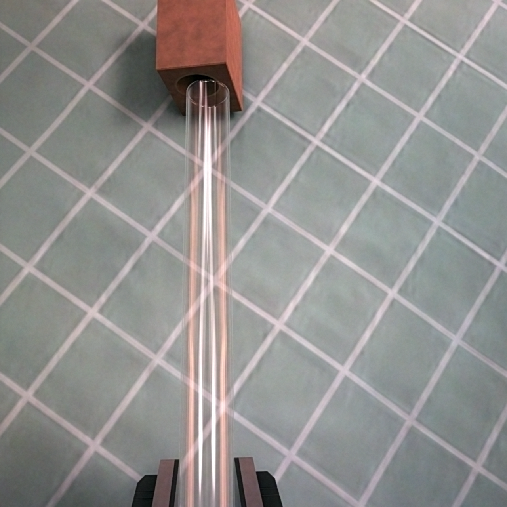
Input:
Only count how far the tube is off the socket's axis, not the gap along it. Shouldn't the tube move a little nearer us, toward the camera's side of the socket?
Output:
No
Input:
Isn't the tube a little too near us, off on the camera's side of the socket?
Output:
Yes
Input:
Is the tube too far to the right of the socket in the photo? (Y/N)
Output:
Y
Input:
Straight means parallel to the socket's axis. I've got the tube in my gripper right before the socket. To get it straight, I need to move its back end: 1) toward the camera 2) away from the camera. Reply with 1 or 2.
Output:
2
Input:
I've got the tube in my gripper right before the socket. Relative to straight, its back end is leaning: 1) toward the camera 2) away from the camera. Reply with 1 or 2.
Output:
1
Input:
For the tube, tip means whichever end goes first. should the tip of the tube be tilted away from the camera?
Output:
no
